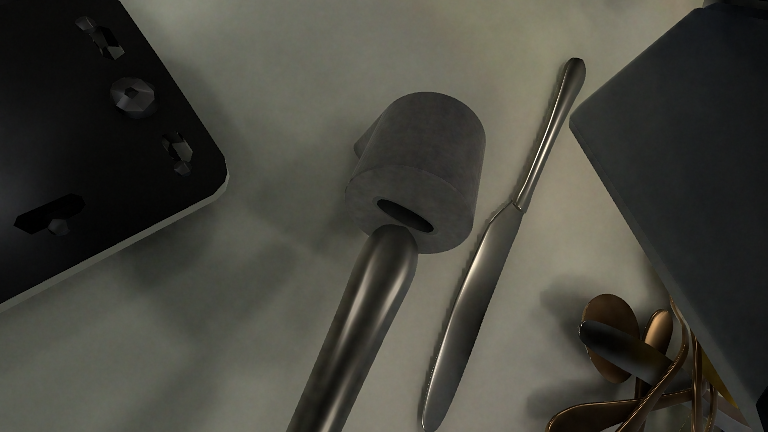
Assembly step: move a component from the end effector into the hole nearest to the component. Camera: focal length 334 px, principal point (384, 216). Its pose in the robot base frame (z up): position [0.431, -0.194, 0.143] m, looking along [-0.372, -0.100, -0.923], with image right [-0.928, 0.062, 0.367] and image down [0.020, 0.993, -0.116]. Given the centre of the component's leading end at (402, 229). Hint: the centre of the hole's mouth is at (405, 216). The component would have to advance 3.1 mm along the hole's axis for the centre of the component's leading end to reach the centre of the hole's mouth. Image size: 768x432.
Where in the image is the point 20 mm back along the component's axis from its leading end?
(378, 286)
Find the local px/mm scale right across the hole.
3.4
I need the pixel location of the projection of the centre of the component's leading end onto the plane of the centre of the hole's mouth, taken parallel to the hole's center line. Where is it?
(404, 221)
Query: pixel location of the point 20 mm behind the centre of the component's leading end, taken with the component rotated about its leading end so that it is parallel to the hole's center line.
(383, 288)
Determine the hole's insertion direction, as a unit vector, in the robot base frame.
[-0.50, -0.79, -0.36]
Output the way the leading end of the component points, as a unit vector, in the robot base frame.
[-0.56, -0.76, -0.33]
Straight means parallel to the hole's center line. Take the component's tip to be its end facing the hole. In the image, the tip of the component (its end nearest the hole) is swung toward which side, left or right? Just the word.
right
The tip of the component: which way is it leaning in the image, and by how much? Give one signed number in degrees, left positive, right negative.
-4°
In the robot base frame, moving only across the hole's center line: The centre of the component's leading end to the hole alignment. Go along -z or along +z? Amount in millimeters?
2.2 mm +z
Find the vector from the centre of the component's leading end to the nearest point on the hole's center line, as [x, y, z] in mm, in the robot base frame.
[0.7, -1.5, 2.2]
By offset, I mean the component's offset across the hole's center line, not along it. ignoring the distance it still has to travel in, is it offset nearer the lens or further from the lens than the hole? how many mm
further from the lens, 2.7 mm
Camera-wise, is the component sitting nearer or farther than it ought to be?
farther
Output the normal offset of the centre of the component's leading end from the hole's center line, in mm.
2.7
